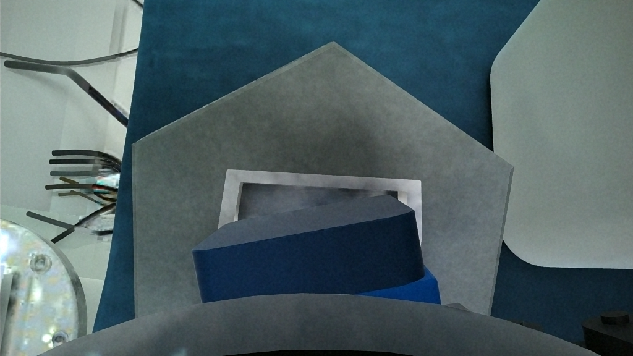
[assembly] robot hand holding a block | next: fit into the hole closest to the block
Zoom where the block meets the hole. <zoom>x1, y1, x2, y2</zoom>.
<zoom>150, 16, 490, 356</zoom>
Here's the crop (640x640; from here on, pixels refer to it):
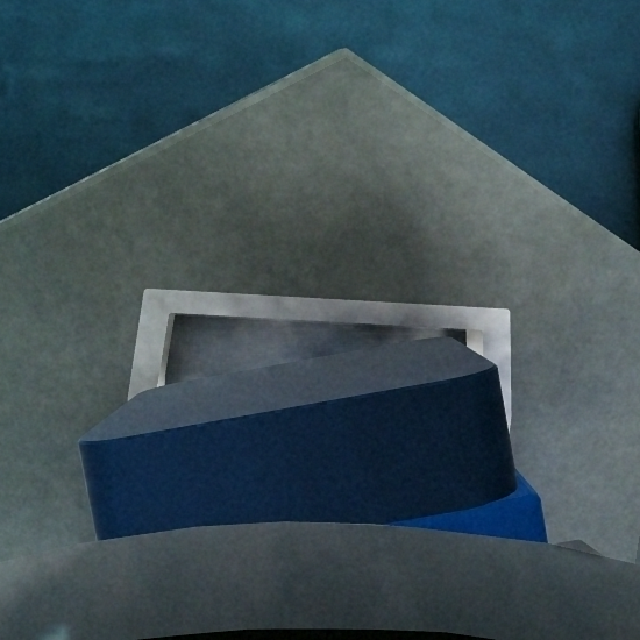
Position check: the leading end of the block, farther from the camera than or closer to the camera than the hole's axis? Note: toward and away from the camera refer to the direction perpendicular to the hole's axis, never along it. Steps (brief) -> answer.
Leading end at [321, 500], hole at [317, 458]
Gap along the axis ≈ 10.3 mm
Pushed straight in, it lands at [319, 479]
Its miss has a component of 20.6 px farther from the camera
Scale that way ≈ 4.51 px/mm
Offset = 20.6 / 4.51 = 4.6 mm
=> Farther
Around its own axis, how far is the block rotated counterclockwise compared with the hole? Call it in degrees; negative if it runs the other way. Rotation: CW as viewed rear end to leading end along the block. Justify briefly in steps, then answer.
Across its leading end, its midline runs from [161, 528] to [482, 472]
Matched to the hole, that would run from [158, 490] to [484, 511]
So it's rolled about 14° counterclockwise
=> 14
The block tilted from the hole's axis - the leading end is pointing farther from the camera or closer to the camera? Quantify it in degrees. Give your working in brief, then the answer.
If it were straight, the block would be seen about 25° from end-on
It's seen about 14° from end-on
Its rear end leans 25 - 14 = 11° closer to the camera, so its leading end points farther from the camera
=> Farther, 11°
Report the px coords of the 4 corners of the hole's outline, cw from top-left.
[156, 311], [495, 330], [465, 593], [148, 579]
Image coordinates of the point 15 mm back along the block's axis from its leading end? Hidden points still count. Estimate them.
[321, 520]
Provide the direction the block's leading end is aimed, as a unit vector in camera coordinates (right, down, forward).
[0.01, -0.05, 1.00]
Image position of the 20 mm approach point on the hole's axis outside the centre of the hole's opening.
[321, 500]
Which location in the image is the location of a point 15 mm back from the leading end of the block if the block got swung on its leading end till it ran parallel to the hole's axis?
[324, 536]
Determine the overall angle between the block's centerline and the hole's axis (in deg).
12°
